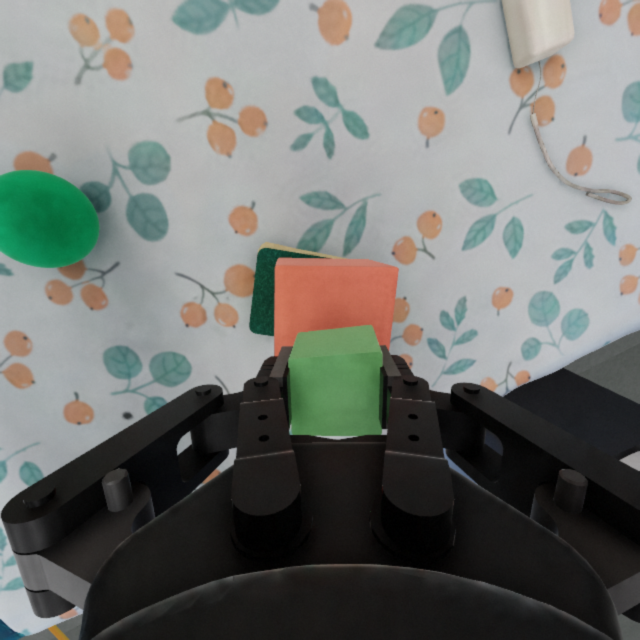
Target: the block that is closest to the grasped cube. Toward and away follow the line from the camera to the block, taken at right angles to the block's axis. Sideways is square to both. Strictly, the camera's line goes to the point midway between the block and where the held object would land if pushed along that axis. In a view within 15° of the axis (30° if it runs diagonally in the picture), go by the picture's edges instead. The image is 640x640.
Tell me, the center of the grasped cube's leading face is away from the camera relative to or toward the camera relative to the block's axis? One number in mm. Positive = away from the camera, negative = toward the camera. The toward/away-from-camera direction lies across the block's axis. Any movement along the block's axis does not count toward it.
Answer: 8
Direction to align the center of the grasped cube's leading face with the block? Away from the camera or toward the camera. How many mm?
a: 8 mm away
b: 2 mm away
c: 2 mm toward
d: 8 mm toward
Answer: d
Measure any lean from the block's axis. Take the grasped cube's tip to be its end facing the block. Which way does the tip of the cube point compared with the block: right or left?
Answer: Right
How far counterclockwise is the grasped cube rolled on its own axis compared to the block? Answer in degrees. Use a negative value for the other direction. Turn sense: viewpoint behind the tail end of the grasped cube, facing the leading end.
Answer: 3
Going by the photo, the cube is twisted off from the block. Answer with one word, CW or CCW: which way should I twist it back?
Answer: CW
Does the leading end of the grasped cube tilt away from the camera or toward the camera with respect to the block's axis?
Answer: away
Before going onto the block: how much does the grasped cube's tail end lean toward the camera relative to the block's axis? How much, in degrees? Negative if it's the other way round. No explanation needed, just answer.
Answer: 4
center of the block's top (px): [335, 328]
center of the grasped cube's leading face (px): [335, 360]
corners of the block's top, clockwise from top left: [273, 263], [399, 266], [388, 384], [273, 386]
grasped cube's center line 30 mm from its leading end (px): [336, 386]
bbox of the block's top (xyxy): [273, 263, 399, 386]
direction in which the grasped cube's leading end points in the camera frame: [0.02, -0.23, 0.97]
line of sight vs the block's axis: 18 degrees
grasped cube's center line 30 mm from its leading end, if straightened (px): [345, 386]
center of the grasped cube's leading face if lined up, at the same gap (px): [342, 341]
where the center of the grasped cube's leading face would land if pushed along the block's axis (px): [328, 345]
